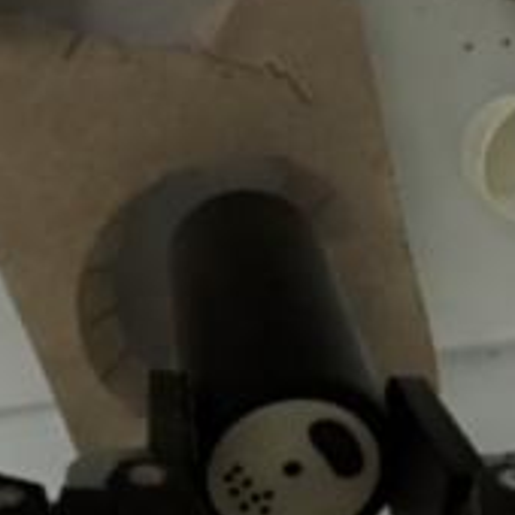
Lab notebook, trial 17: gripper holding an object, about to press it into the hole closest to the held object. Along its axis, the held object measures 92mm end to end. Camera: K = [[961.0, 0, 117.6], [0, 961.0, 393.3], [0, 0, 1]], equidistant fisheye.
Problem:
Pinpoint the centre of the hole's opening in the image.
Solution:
[235, 301]
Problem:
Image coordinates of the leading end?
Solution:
[244, 264]
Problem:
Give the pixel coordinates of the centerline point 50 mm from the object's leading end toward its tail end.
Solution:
[267, 358]
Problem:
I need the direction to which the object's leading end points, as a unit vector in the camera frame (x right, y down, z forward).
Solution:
[0.02, -0.51, 0.86]
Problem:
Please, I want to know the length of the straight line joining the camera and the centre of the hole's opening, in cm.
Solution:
25.3 cm
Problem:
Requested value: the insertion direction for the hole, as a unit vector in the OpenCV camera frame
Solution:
[-0.16, -0.46, 0.87]
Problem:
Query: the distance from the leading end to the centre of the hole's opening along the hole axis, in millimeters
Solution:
5.9 mm
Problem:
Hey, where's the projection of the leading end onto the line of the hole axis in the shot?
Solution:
[241, 310]
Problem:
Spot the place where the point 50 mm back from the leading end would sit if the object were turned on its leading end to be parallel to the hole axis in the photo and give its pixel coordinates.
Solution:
[311, 346]
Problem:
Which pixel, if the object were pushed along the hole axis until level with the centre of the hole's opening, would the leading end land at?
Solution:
[238, 256]
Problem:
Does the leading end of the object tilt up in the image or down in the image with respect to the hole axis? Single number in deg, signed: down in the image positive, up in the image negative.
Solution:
-3
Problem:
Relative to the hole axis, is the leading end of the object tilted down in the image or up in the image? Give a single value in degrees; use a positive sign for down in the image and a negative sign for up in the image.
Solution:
-3
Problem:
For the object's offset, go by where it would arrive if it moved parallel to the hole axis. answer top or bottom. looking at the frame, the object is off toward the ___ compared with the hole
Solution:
top
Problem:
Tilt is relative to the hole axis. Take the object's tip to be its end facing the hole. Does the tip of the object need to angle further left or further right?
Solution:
Further left
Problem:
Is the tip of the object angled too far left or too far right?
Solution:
Too far right
